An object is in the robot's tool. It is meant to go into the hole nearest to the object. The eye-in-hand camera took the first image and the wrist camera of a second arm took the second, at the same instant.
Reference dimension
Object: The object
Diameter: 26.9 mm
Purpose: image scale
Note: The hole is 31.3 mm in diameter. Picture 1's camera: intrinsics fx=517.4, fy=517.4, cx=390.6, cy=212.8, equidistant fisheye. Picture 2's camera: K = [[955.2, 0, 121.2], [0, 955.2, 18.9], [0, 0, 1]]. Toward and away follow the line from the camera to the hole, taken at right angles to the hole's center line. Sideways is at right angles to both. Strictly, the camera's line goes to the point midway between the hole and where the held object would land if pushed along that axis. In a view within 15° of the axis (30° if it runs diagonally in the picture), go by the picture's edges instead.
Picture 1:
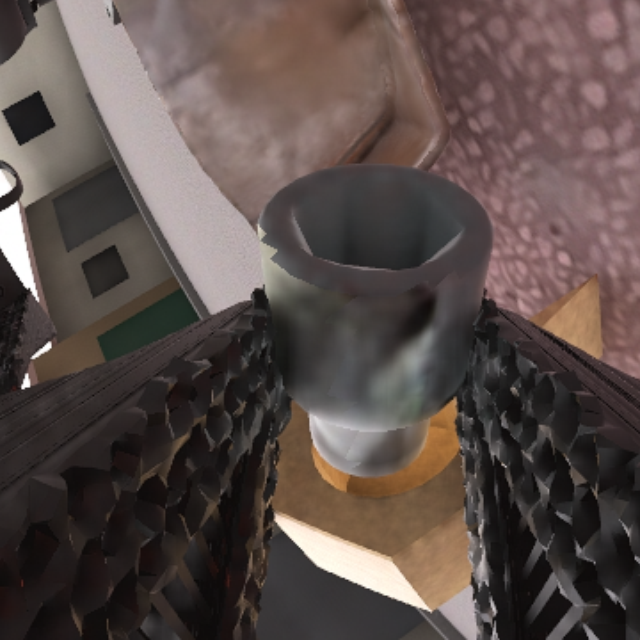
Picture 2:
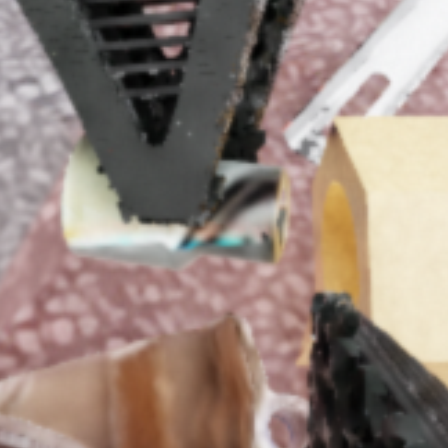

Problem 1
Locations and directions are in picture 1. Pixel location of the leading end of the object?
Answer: (369, 429)

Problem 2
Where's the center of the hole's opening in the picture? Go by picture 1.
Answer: (387, 428)

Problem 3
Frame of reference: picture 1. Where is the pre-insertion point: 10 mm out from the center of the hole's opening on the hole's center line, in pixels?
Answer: (371, 395)

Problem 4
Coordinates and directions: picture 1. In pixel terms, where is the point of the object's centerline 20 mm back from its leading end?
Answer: (371, 350)

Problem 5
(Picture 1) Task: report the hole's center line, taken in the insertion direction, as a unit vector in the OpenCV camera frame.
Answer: [0.28, 0.86, 0.43]

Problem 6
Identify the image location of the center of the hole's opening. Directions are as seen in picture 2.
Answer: (338, 261)

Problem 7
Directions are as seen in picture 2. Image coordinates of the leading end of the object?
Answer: (282, 215)

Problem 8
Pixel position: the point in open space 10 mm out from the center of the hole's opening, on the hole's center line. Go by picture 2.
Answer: (288, 261)

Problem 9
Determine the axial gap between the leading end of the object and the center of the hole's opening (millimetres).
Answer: 11.0

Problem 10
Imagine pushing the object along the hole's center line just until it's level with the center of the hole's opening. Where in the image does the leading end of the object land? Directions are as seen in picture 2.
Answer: (336, 215)

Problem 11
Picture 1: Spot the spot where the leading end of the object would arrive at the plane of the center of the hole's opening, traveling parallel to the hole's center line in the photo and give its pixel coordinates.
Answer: (388, 465)

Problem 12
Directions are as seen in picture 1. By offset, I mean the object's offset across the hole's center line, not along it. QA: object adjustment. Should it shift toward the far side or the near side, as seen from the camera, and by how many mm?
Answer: Far side, 8.5 mm

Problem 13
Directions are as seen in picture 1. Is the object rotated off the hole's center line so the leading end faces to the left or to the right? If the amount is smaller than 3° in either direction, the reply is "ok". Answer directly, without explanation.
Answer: left

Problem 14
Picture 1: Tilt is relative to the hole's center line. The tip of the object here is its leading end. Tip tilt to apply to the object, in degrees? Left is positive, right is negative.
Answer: -16°

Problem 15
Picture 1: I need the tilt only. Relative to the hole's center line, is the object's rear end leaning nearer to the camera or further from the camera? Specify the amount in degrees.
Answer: 12° nearer

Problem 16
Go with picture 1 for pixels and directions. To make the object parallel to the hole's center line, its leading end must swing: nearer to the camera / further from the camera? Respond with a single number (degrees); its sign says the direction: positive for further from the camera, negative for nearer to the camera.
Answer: -12

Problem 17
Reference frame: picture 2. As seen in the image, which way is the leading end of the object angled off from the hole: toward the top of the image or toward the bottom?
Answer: bottom
